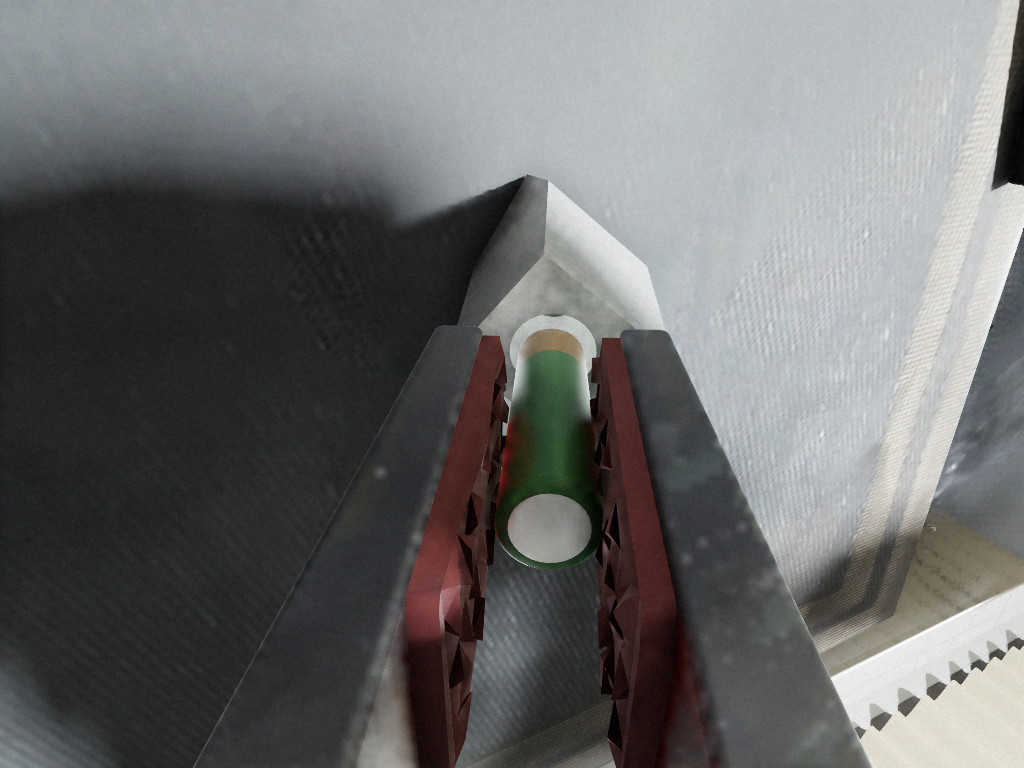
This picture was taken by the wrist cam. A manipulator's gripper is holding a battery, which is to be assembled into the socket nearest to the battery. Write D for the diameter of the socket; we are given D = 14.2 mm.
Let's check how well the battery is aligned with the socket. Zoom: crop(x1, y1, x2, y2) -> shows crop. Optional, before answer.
crop(370, 230, 750, 610)
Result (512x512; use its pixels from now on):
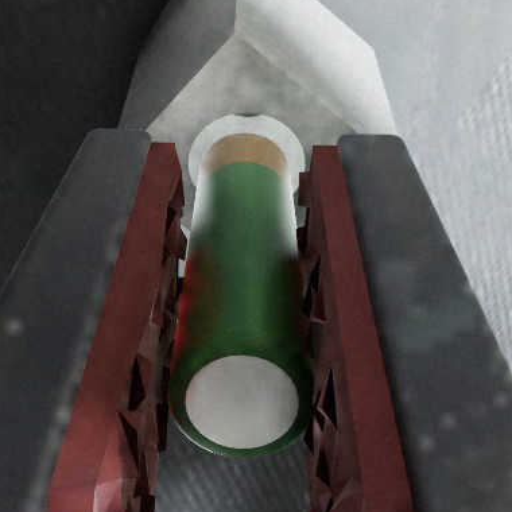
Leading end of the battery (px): [244, 169]
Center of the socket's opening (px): [246, 165]
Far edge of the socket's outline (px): [245, 213]
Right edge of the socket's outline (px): [305, 166]
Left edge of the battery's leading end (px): [201, 168]
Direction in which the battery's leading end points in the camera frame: [0.06, -0.40, 0.91]
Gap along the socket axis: 4.7 mm
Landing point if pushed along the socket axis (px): [244, 149]

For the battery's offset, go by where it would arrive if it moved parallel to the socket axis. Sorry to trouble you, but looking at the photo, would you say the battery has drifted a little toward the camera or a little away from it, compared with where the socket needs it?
toward

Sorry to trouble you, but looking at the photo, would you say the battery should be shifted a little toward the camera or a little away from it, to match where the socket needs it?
away

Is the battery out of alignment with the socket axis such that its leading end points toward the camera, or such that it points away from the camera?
Away

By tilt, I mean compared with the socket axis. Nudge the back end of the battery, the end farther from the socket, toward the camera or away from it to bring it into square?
Away from it

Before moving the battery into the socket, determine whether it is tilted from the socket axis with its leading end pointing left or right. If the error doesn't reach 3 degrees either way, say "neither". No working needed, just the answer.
neither

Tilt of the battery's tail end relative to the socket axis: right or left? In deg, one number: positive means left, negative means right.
0
